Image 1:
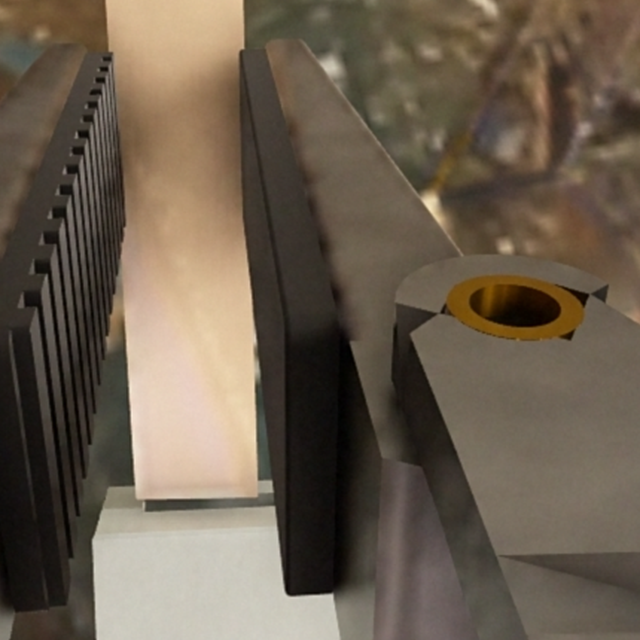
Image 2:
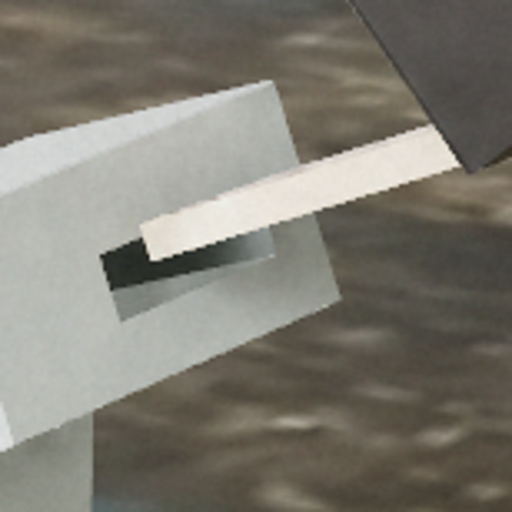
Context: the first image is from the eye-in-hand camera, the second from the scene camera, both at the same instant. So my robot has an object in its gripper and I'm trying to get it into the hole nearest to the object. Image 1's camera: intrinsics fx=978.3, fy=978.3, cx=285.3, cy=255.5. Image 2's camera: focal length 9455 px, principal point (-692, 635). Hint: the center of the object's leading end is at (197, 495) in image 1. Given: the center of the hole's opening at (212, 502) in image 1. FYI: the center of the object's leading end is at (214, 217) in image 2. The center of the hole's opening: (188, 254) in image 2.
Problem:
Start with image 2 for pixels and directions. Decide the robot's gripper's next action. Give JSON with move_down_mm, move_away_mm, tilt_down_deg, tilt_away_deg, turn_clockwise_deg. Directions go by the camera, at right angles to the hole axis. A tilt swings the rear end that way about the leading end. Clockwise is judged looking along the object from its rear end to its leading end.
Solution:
{"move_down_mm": 2.2, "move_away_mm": -1.5, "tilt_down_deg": 4, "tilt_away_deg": 0, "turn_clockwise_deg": -2}

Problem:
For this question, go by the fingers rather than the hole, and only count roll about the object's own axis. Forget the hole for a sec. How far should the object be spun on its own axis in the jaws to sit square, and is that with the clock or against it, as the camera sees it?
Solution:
2 degrees against the clock
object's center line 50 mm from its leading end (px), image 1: (182, 92)
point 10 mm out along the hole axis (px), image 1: (210, 426)
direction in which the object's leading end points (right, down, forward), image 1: [0.02, 0.98, 0.17]
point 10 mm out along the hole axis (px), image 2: (292, 231)
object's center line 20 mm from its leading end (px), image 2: (420, 152)
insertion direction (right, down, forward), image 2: [-0.65, 0.13, 0.75]
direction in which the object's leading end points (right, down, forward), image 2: [-0.64, 0.19, 0.74]
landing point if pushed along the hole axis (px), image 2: (196, 221)
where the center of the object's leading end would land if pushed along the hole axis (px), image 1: (198, 508)
